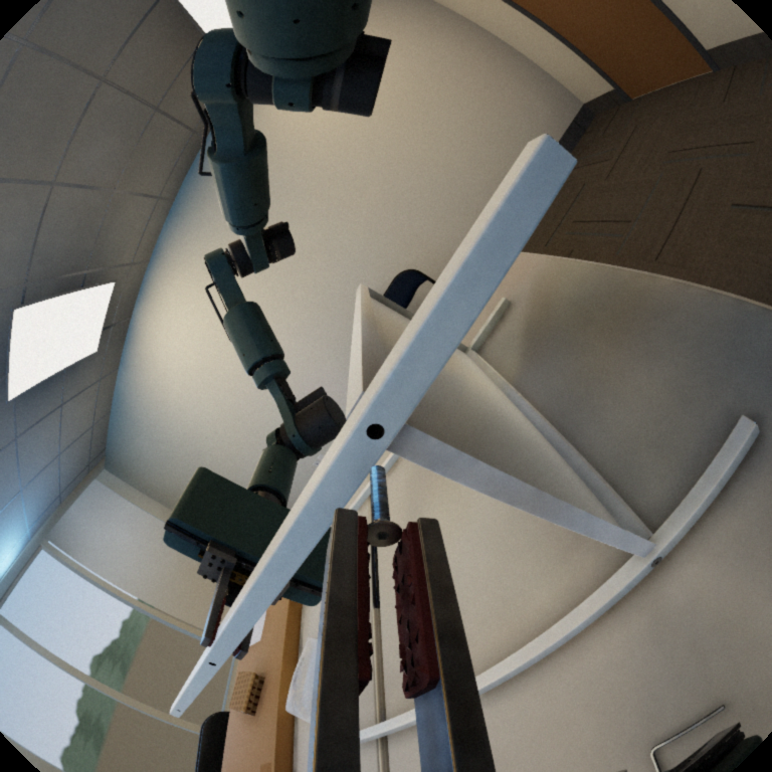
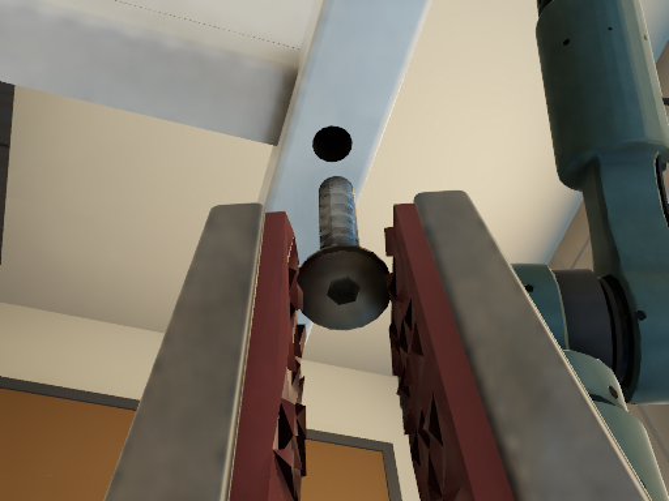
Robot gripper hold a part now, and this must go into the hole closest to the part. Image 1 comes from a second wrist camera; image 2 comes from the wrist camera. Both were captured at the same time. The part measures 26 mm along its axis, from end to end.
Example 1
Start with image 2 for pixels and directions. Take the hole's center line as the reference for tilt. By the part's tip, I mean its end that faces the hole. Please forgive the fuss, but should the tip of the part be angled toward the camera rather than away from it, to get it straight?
Yes
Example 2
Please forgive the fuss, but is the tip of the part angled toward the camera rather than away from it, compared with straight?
No
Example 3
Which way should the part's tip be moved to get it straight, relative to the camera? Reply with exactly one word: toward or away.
toward
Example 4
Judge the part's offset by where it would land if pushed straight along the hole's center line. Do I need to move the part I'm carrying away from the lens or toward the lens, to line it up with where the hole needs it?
I need to move it away from the lens.
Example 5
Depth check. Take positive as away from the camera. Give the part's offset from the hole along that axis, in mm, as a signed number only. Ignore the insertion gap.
-2.7
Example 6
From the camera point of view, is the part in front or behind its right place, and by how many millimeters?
In front, 2.7 mm
